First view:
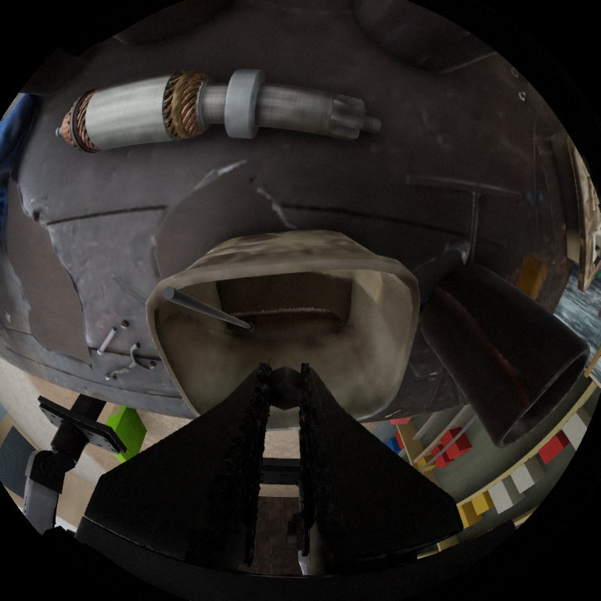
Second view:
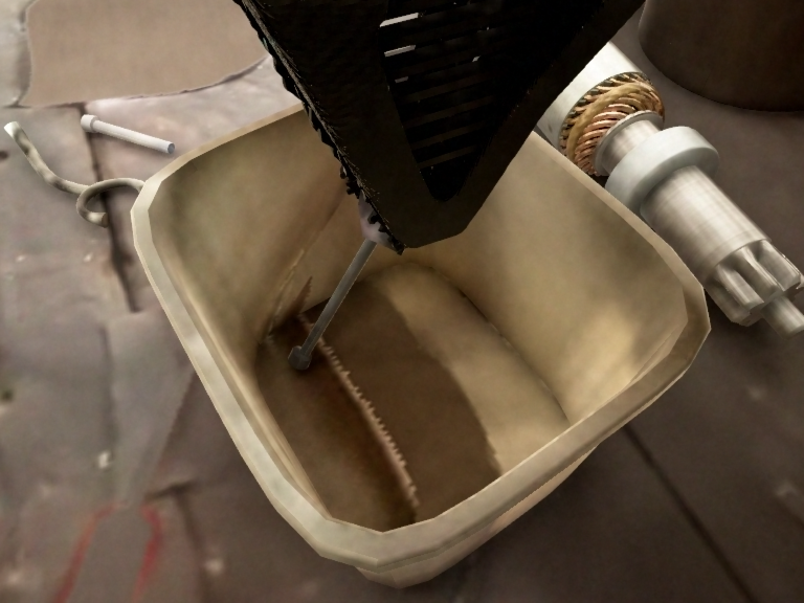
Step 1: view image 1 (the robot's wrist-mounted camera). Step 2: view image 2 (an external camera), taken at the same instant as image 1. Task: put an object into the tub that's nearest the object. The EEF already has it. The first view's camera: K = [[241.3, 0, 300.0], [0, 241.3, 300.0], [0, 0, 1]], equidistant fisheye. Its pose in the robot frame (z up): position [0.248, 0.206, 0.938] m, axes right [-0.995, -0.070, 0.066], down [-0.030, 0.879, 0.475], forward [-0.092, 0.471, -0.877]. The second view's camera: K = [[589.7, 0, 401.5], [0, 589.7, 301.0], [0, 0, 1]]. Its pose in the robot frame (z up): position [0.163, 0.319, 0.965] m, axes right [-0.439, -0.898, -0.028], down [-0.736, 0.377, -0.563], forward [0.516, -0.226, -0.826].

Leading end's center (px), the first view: (285, 381)
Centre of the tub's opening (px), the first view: (287, 371)
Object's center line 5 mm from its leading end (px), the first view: (285, 389)
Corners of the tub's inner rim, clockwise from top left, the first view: (140, 289), (420, 265), (385, 413), (205, 427)
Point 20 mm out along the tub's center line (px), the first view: (288, 407)
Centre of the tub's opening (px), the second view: (398, 245)
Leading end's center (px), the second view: (399, 222)
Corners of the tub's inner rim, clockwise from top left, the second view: (121, 189), (429, 58), (733, 314), (341, 591)
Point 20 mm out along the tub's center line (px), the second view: (394, 182)
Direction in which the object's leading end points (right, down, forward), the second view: [0.04, 0.62, 0.78]
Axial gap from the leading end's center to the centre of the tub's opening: 6.6 mm
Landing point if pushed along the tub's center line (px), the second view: (400, 241)
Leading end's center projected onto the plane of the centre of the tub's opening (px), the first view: (285, 370)

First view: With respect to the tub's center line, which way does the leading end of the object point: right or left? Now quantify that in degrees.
4 degrees right

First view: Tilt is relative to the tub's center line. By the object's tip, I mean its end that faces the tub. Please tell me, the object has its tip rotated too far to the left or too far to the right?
Too far to the right.

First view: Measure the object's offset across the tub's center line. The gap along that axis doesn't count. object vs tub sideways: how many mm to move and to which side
0.9 mm, right

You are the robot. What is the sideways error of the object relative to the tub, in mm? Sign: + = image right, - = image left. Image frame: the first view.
-0.9 mm

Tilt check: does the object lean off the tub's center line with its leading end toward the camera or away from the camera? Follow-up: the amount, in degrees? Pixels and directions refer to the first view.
1 degree away

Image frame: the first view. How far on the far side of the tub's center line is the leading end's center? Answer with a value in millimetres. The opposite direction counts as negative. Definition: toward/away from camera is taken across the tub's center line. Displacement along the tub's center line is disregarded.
-1.0

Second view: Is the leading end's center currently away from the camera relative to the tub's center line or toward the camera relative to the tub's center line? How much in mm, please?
1.2 mm away
